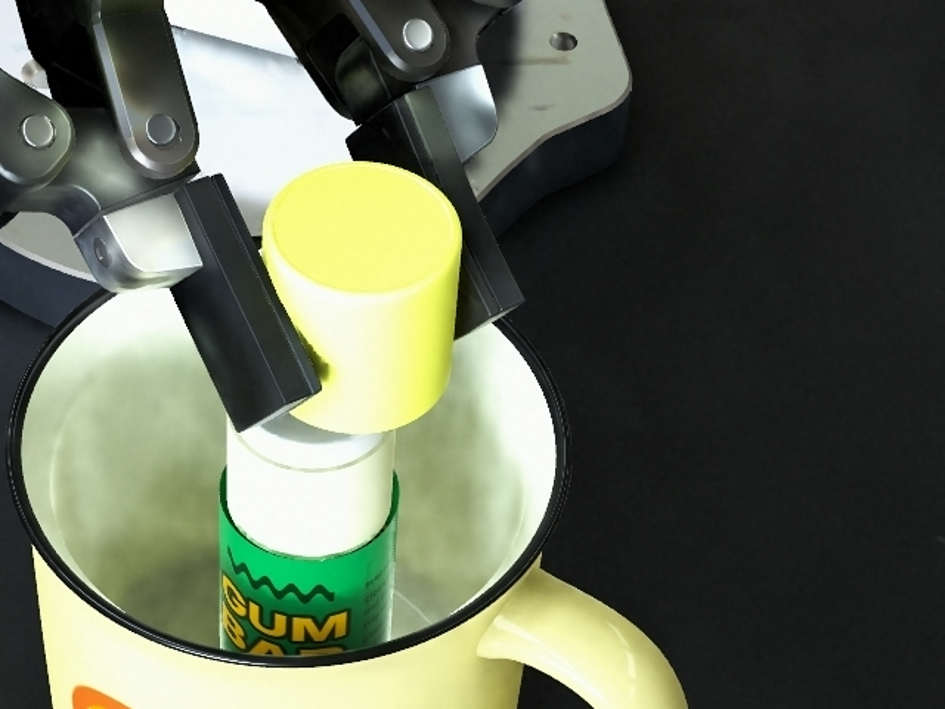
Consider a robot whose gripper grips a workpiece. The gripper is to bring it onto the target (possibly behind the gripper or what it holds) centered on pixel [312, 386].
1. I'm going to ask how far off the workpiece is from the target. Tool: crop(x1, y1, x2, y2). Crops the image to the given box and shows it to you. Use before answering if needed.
crop(140, 120, 550, 530)
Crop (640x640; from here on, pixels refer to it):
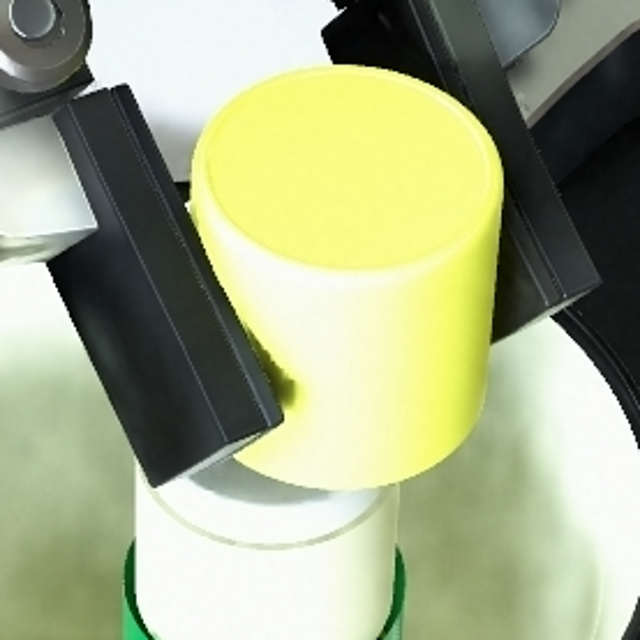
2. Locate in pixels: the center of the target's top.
[269, 416]
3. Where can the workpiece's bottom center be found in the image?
[335, 377]
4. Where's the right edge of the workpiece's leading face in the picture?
[486, 383]
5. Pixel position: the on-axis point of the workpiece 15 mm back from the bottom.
[342, 274]
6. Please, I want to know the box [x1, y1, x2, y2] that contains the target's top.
[145, 326, 391, 509]
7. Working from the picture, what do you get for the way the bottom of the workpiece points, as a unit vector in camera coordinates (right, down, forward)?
[-0.07, 0.68, 0.73]
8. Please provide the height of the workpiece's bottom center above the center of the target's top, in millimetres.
5.2 mm
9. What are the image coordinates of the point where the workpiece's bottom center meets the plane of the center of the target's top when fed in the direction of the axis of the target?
[334, 412]
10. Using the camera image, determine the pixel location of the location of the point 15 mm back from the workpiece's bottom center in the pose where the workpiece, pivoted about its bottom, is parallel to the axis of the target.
[339, 274]
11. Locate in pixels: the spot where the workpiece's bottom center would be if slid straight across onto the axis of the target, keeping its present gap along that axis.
[270, 381]
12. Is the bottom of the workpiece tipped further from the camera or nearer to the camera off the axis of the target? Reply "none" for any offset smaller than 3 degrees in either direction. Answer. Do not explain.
none
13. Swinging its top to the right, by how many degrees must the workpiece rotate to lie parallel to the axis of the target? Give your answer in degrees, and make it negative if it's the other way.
-1
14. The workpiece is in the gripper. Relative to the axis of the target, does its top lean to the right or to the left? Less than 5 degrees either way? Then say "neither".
neither
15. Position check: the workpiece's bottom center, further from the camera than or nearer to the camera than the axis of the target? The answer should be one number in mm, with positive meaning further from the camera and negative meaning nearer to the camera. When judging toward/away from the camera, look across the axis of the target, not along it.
0.8
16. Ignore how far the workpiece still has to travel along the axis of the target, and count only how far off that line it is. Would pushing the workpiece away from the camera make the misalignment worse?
Yes
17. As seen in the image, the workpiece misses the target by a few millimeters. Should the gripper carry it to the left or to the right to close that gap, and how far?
To the left, 6.5 mm
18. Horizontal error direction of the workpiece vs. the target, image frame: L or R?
R
